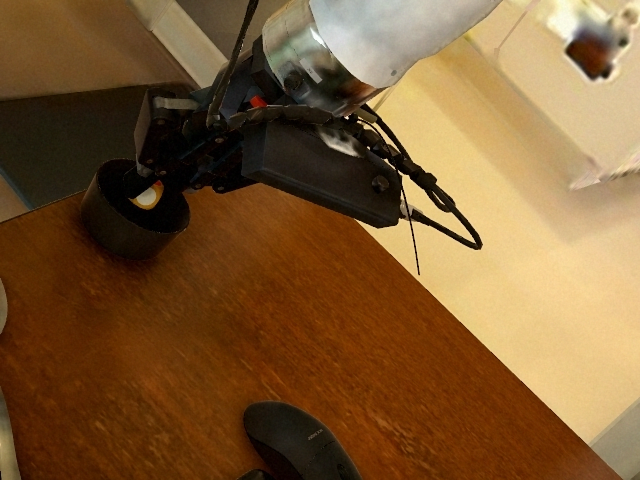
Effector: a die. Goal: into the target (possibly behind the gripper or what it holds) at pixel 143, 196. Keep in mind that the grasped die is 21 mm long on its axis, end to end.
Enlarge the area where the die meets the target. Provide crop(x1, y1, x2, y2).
crop(0, 130, 220, 350)
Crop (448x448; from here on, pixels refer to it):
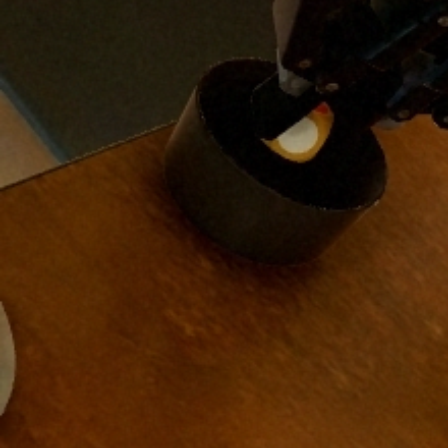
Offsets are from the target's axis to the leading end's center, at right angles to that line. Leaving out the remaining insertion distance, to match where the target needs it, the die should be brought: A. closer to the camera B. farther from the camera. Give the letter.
B
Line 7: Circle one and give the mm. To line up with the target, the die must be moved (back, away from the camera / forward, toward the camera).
Back, away from the camera, 15 mm
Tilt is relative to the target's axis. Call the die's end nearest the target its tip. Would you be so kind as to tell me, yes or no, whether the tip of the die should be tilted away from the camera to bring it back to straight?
Yes
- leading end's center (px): (281, 146)
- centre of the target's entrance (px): (292, 135)
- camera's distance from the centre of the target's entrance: 110.9 cm
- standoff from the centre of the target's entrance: 2 mm
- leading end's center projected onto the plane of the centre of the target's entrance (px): (277, 150)
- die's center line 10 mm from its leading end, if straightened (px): (294, 128)
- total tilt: 14.0 degrees
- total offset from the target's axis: 15 mm
